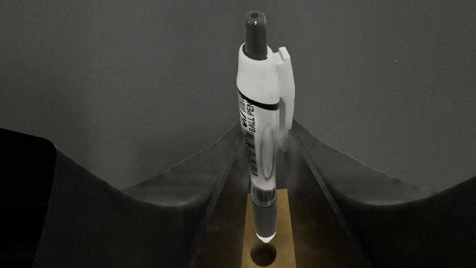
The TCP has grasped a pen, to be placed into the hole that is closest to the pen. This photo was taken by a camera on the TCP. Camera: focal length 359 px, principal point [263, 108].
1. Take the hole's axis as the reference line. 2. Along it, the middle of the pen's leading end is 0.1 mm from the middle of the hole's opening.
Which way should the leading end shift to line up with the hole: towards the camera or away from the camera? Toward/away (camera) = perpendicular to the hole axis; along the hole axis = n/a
towards
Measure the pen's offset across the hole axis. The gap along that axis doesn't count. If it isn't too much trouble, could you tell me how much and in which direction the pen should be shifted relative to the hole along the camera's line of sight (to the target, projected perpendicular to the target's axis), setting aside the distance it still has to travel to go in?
6.4 mm toward the camera
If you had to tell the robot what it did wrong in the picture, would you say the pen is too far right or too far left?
I'd say it's too far right.
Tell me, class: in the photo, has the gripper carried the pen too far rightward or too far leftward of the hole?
It has carried it too far rightward.
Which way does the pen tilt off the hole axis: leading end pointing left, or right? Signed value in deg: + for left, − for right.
1
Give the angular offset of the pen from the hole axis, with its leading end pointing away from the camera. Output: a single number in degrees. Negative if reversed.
0
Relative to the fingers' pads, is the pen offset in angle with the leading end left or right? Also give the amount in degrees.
1° right
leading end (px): [266, 239]
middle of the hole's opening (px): [263, 252]
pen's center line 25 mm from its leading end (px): [265, 221]
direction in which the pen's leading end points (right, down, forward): [0.02, 0.61, 0.79]
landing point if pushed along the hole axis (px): [266, 239]
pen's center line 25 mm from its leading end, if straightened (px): [264, 221]
